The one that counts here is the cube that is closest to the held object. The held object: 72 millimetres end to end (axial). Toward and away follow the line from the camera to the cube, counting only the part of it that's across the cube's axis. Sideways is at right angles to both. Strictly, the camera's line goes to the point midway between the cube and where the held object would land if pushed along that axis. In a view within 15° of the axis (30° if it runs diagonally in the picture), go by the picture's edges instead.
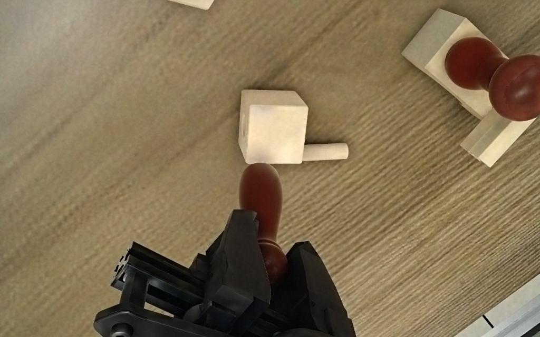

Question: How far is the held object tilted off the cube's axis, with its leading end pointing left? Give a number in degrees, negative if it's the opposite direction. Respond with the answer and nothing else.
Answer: -9.7
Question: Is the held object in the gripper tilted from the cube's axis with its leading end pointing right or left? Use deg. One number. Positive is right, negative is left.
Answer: 9.7
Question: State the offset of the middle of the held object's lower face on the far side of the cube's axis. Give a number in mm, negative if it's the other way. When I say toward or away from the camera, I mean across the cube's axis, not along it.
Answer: 5.2
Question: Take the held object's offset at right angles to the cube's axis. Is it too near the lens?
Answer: No
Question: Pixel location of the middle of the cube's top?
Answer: (277, 136)
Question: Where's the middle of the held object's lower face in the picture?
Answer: (260, 178)
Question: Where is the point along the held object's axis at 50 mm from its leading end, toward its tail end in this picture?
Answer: (262, 244)
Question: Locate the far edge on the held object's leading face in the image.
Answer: (267, 193)
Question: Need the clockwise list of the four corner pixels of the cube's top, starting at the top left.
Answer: (250, 106), (309, 107), (302, 164), (245, 164)
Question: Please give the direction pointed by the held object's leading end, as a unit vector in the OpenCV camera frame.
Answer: [-0.03, -0.48, 0.87]
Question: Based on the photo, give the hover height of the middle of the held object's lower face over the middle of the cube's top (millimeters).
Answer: 22.3 mm
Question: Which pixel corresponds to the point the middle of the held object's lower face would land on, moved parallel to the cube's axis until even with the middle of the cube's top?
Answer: (252, 158)
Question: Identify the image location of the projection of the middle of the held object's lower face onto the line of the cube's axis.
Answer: (287, 154)
